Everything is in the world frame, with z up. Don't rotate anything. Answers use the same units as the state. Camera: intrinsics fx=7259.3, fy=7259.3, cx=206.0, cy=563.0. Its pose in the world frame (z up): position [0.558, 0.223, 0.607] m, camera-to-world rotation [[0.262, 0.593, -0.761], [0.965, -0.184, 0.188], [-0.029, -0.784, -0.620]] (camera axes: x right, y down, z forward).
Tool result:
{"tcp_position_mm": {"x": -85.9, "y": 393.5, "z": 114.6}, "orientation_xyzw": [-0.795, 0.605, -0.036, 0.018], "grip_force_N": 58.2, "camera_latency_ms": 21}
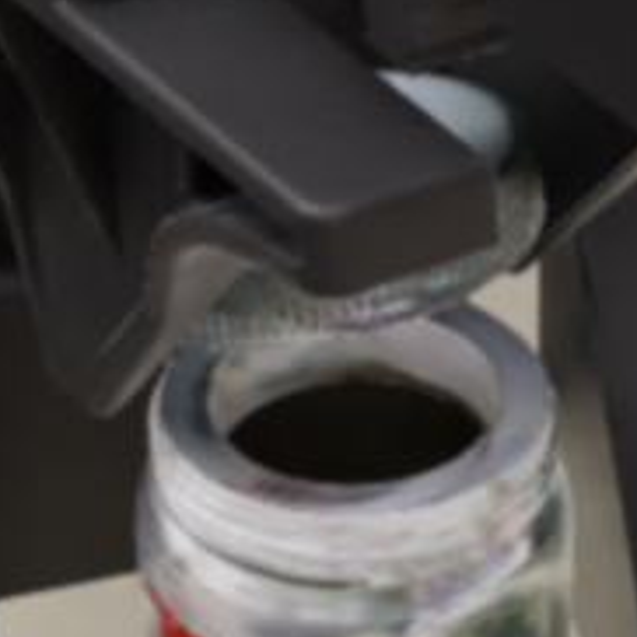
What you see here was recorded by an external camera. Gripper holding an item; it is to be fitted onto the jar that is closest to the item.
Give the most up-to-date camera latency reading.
21 ms
